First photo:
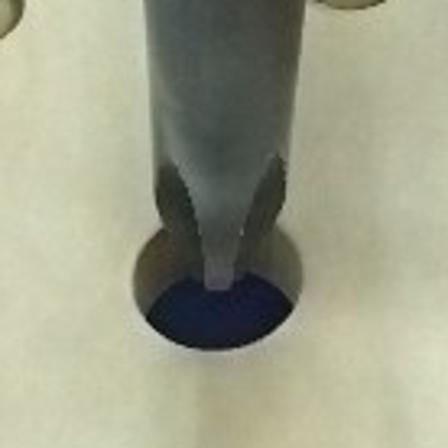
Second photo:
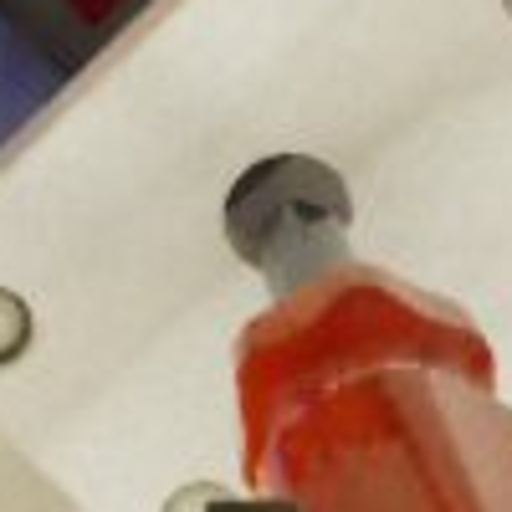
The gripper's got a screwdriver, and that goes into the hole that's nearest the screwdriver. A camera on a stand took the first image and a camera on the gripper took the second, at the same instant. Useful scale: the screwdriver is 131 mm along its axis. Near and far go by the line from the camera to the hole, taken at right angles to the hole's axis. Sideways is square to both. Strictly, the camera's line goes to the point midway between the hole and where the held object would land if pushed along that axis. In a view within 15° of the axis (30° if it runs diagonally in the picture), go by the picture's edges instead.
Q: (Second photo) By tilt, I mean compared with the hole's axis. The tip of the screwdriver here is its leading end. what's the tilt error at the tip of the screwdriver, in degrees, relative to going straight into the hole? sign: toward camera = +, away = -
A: -3°
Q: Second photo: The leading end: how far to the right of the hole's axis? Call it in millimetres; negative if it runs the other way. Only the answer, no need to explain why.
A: 0.2
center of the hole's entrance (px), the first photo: [217, 276]
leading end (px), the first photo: [217, 272]
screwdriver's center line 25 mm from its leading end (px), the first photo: [222, 68]
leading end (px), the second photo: [289, 215]
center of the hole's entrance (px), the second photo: [287, 214]
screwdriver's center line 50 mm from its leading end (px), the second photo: [350, 376]
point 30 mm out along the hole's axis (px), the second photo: [321, 316]
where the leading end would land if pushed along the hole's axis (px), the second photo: [288, 212]
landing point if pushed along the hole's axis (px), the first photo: [218, 279]
